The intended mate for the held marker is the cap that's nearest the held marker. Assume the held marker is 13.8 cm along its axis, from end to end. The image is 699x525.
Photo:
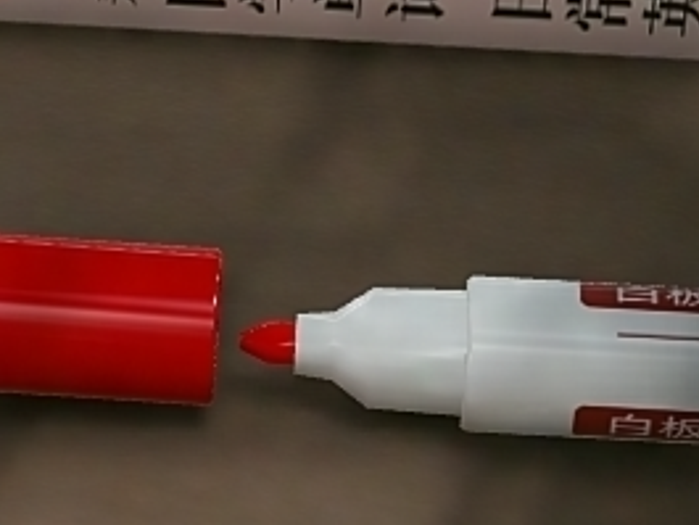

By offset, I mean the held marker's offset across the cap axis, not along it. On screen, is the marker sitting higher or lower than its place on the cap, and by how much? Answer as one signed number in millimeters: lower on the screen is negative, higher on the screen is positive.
-1.3 mm
